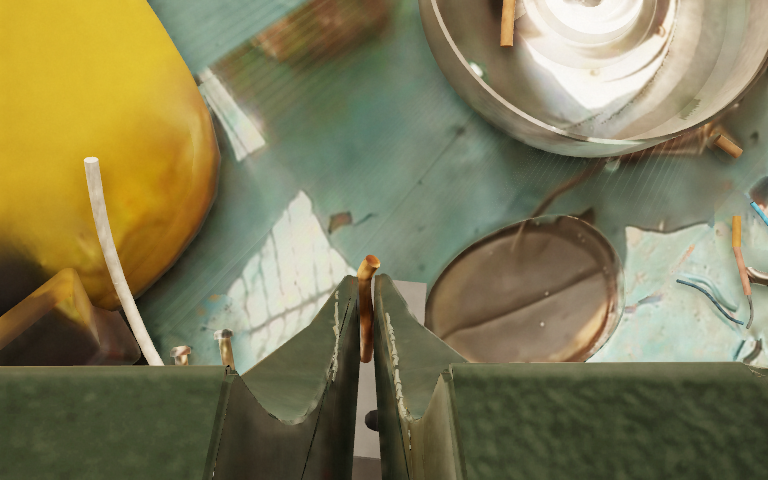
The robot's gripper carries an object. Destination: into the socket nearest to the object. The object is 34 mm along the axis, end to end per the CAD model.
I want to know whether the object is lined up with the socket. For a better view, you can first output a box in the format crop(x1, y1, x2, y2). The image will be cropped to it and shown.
crop(220, 250, 450, 480)
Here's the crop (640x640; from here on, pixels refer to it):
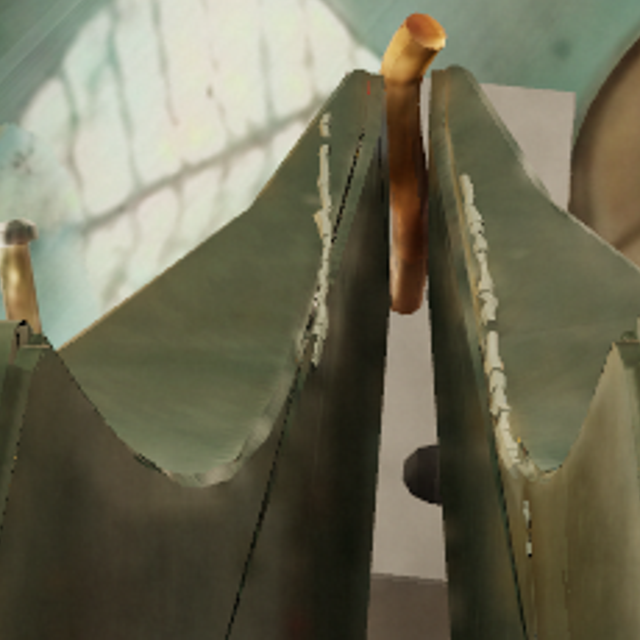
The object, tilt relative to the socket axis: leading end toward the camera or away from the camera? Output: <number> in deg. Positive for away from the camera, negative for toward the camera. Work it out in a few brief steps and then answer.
If it were straight, the object would be seen about 39° from end-on
It's seen about 40° from end-on
Its rear end leans 40 - 39 = 1° away from the camera, so its leading end points toward the camera
Final answer: -1
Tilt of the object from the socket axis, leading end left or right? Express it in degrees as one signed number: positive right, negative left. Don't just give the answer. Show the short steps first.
Leading end at x=404, y=301
30 mm back along its center line: x=405, y=57
If it were straight, that would be at x=412, y=62
The difference has a component of 7.3 px left
At about 12.51 px/mm, that's 7.3 / 12.51 = 0.6 mm
Its rear end leans asin(0.6 / 30) = 1° that way, so its leading end points right
Final answer: 1
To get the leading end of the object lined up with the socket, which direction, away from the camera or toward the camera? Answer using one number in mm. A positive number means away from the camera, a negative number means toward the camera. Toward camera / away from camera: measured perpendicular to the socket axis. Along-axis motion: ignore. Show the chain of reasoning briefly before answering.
Leading end at x=404, y=301, socket at x=441, y=474
Gap along the axis ≈ 23.1 mm
Pushed straight in, it lands at x=399, y=449
Its miss has a component of 22.8 px away from the camera
Scale that way ≈ 8.73 px/mm
Offset = 22.8 / 8.73 = 2.6 mm
Final answer: -2.6
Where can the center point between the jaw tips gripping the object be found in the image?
x=403, y=52
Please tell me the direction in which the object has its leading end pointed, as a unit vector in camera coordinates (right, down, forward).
[-0.02, 0.76, 0.64]
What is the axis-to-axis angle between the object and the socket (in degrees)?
1 degree
